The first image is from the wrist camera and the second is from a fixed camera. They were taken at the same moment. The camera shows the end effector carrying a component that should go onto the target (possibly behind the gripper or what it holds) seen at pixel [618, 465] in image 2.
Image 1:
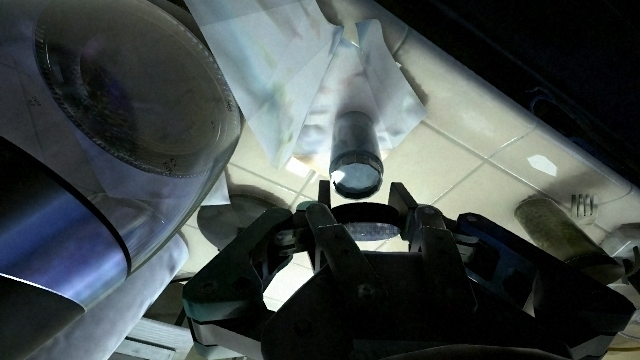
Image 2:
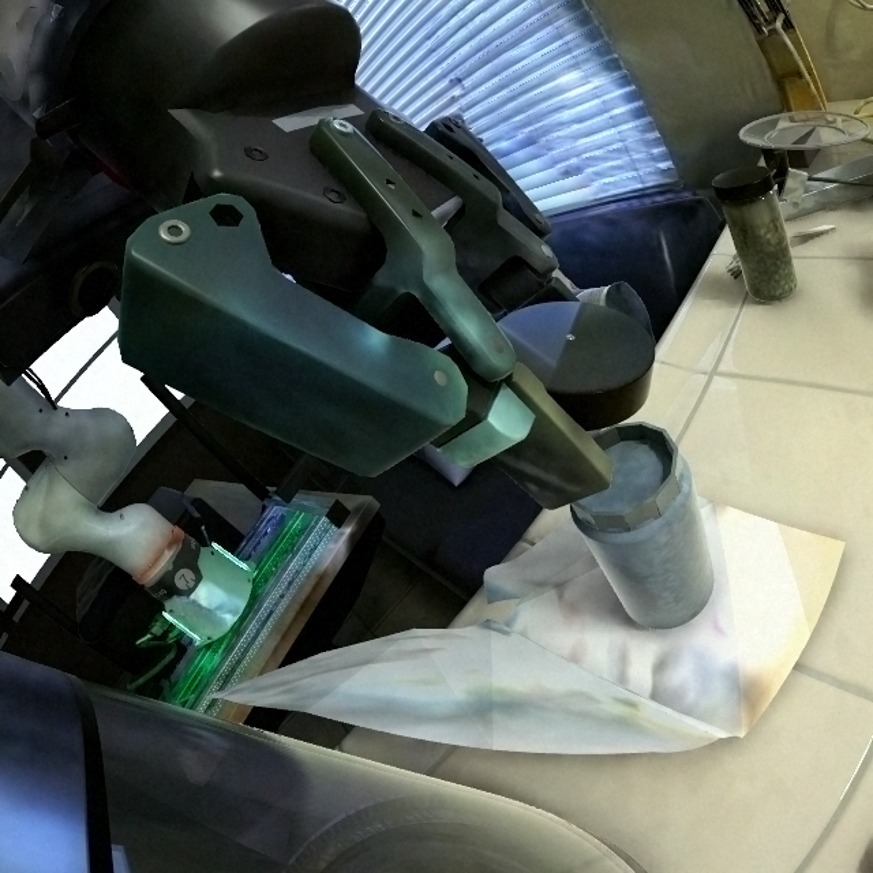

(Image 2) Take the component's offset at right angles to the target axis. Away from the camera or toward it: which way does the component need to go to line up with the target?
toward
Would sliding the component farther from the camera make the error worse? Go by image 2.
Yes
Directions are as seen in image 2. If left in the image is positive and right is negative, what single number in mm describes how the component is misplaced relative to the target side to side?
+2.0 mm
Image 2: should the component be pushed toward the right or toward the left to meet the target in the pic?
toward the right
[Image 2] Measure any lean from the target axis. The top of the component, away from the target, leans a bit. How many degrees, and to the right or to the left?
23.4° to the right
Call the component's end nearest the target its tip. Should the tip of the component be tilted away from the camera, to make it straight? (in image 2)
No
